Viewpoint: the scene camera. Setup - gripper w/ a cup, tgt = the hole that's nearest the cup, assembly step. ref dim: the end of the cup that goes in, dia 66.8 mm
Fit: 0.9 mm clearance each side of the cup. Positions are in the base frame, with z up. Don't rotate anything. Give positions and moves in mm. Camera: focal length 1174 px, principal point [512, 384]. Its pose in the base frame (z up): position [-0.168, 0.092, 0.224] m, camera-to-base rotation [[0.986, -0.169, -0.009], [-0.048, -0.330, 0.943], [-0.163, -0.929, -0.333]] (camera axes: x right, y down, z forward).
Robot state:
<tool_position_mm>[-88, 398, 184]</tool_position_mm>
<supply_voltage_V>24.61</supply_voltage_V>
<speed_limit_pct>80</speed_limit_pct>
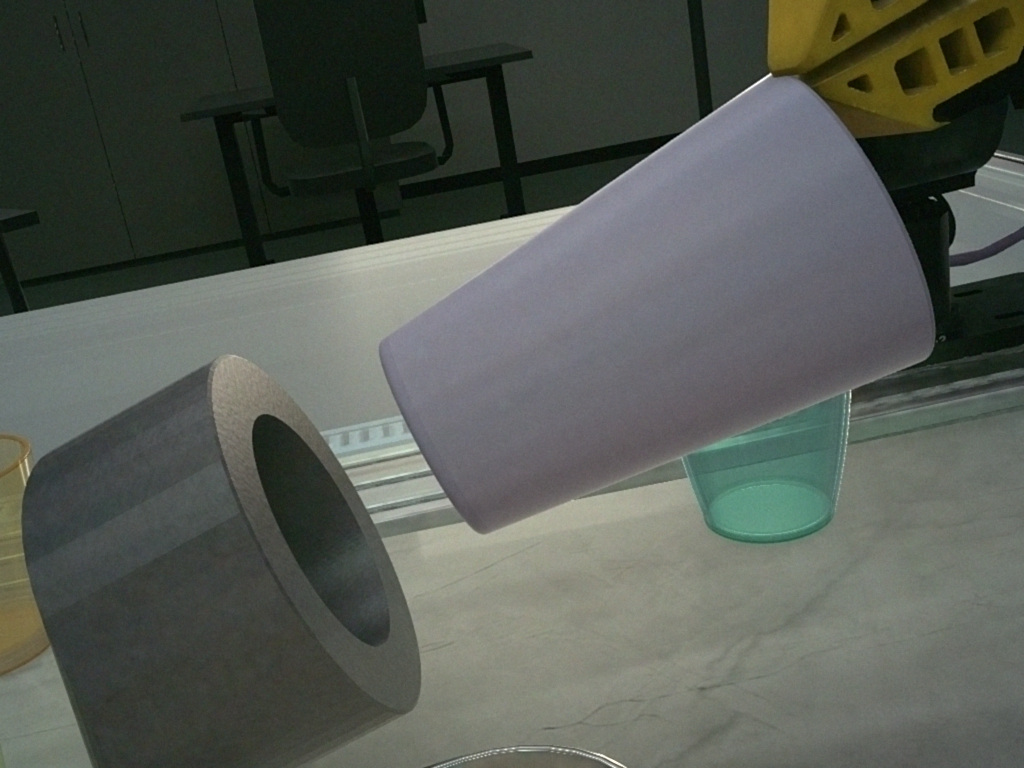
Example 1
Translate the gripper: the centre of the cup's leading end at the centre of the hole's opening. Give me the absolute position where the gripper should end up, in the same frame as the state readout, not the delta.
[-118, 378, 172]

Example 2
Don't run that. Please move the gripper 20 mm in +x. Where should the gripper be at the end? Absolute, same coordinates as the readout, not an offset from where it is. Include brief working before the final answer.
Now at [-88, 398, 184]
Move by [20, 0, 0]
x: -88 + 20 = -68
y: 398 + 0 = 398
z: 184 + 0 = 184
Answer: [-68, 398, 184]
